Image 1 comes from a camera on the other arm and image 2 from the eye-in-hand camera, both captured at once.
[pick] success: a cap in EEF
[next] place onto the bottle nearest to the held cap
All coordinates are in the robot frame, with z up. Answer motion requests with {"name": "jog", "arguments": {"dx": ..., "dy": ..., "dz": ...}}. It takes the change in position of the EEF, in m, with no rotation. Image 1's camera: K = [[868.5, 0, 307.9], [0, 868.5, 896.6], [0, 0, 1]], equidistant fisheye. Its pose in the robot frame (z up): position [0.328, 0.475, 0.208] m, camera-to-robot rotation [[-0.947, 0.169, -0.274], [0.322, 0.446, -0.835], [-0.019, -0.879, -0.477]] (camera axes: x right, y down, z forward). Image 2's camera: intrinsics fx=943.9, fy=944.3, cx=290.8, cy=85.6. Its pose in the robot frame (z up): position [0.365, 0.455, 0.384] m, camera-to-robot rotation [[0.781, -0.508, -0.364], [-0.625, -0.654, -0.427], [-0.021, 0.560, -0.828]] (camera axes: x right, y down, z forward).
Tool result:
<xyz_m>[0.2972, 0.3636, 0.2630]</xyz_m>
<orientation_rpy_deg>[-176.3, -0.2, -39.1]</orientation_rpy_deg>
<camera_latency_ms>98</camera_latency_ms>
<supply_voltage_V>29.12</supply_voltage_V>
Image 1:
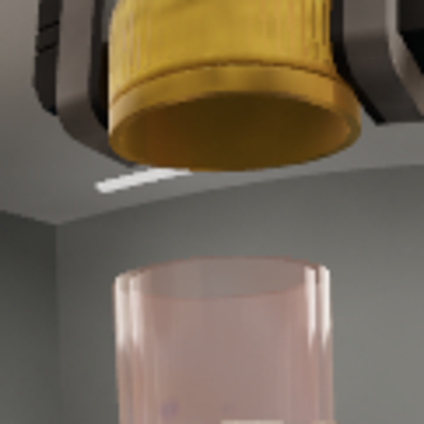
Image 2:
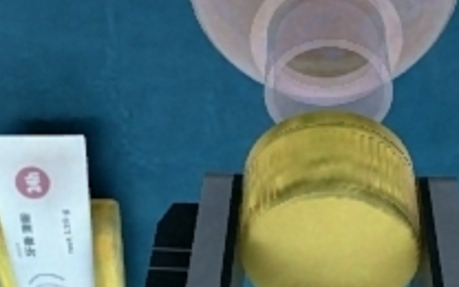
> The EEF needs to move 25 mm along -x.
{"name": "jog", "arguments": {"dx": -0.0250, "dy": 0.0000, "dz": 0.0000}}

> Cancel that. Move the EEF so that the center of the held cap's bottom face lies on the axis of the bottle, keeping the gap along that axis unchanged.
{"name": "jog", "arguments": {"dx": 0.0028, "dy": 0.0033, "dz": 0.0000}}

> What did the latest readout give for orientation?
[-176.3, -0.2, -39.1]
